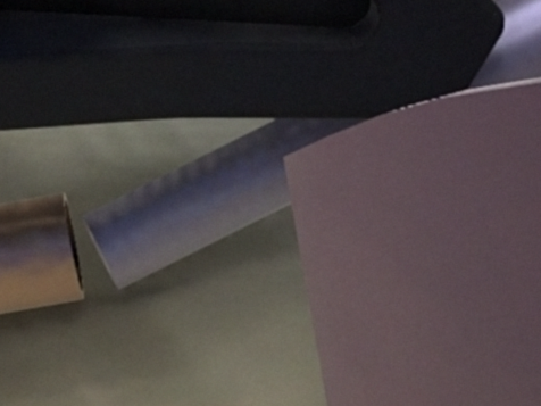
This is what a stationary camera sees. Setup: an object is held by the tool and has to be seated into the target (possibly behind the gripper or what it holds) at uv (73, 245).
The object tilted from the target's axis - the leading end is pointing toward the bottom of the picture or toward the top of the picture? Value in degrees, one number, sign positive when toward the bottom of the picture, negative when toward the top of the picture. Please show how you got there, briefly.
Leading end at (99, 253)
50 mm back along its center line: (470, 69)
If it were straight, that would be at (514, 179)
The difference has a component of 115.9 px toward the top of the picture
At about 8.34 px/mm, that's 115.9 / 8.34 = 13.9 mm
Its back end leans asin(13.9 / 50) = 16° that way, so its leading end points toward the bottom of the picture
=> 16
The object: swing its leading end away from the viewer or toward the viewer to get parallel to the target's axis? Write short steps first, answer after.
If it were straight, the object would be seen about 87° from end-on
It's seen about 92° from end-on
Its back end leans 92 - 87 = 5° away from the viewer, so its leading end points toward the viewer
=> Away
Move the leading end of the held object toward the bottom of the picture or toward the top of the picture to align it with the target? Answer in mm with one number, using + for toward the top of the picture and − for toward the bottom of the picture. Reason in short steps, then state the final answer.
Leading end at (99, 253), target at (73, 245)
Gap along the axis ≈ 2.9 mm
Pushed straight in, it lands at (76, 257)
Its miss has a component of 11.9 px toward the bottom of the picture
Scale that way ≈ 8.24 px/mm
Offset = 11.9 / 8.24 = 1.4 mm
=> 1.4
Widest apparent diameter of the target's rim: 93 px
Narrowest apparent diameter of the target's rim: 6 px
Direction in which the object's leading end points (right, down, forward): [-0.90, 0.44, 0.02]
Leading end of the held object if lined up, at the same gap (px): (97, 241)
